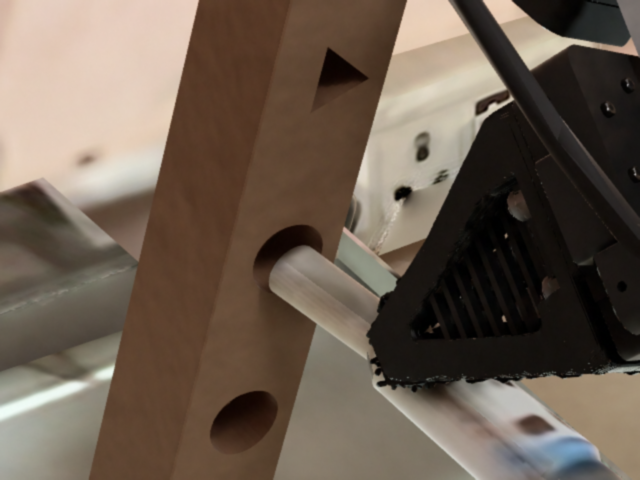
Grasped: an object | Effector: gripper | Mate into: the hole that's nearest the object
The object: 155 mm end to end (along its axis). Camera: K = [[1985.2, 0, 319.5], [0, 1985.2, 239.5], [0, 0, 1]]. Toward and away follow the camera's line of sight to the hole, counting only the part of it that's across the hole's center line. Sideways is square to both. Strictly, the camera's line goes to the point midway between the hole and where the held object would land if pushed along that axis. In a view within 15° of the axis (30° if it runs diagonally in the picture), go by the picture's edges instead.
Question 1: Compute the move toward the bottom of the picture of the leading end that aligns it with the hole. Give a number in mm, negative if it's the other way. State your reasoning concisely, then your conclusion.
Leading end at [291, 268], hole at [288, 258]
Gap along the axis ≈ 2.8 mm
Pushed straight in, it lands at [286, 263]
Its miss has a component of 5.4 px toward the bottom of the picture
Scale that way ≈ 3.59 px/mm
Offset = 5.4 / 3.59 = 1.5 mm
So: -1.5
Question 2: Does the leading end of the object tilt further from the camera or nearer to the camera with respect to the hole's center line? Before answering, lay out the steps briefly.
Leading end at [291, 268]
50 mm back along its center line: [410, 366]
If it were straight, that would be at [395, 365]
The difference has a component of 13.6 px further from the camera
At about 2.36 px/mm, that's 13.6 / 2.36 = 5.8 mm
Its rear end leans asin(5.8 / 50) = 7° that way, so its leading end points nearer to the camera
So: nearer
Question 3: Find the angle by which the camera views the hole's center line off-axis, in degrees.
47
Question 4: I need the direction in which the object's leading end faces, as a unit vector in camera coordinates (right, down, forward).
[-0.64, -0.51, 0.58]
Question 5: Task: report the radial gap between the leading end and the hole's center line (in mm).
1.8
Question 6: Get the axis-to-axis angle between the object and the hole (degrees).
7
